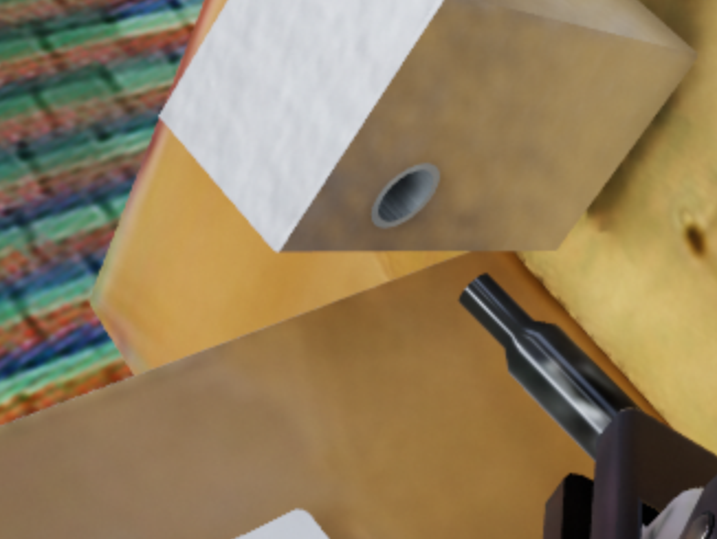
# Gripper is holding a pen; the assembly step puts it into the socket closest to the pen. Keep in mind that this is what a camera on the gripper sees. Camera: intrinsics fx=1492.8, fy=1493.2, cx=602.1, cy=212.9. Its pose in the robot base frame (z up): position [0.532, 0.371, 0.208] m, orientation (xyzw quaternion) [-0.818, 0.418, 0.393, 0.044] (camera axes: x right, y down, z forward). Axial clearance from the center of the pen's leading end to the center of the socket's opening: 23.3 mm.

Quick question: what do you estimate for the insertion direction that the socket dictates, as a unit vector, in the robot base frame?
[0.00, 1.00, 0.00]
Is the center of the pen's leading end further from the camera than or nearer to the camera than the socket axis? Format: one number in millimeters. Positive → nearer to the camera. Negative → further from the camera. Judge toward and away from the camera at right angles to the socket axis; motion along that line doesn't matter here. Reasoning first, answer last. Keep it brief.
Leading end at (473, 287), socket at (405, 195)
Gap along the axis ≈ 23.3 mm
Pushed straight in, it lands at (380, 187)
Its miss has a component of 23.8 px nearer to the camera
Scale that way ≈ 3.2 px/mm
Offset = 23.8 / 3.2 = 7.4 mm
=> 7.4
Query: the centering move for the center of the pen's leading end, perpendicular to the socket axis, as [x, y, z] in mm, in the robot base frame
[-4.1, 0.0, -6.5]
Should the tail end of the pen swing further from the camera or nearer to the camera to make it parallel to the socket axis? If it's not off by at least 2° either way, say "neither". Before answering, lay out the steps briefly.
If it were straight, the pen would be seen about 65° from end-on
It's seen about 74° from end-on
Its tail end leans 74 - 65 = 9° further from the camera, so its leading end points nearer to the camera
=> nearer
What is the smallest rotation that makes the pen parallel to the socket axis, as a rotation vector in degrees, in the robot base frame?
[-7, 0, 5]
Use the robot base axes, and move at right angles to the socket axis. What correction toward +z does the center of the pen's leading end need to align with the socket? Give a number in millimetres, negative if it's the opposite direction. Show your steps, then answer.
Move to the right ≈ 2.0 mm, along [0.68, 0.00, -0.73]
Move further from the camera ≈ 7.4 mm, along [-0.73, 0.00, -0.68]
z: 2.0 × -0.73 + 7.4 × -0.68 = -6.5 mm
=> -6.5
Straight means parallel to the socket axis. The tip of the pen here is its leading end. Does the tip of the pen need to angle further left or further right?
Further right
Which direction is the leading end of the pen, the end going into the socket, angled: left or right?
left
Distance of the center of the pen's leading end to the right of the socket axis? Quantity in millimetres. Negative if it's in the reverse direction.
-2.0
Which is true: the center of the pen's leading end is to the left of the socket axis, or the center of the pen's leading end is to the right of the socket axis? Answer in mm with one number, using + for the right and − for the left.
-2.0
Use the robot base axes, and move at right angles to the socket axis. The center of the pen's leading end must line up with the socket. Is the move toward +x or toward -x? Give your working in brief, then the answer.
Move to the right ≈ 2.0 mm, along [0.68, 0.00, -0.73]
Move further from the camera ≈ 7.4 mm, along [-0.73, 0.00, -0.68]
x: 2.0 × 0.68 + 7.4 × -0.73 = -4.0 mm
=> -x
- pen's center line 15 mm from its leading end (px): (542, 358)
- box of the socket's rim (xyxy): [378, 169, 433, 221]
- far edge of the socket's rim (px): (416, 207)
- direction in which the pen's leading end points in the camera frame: [-0.69, -0.67, 0.26]
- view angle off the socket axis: 61°
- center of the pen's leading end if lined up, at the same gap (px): (497, 294)
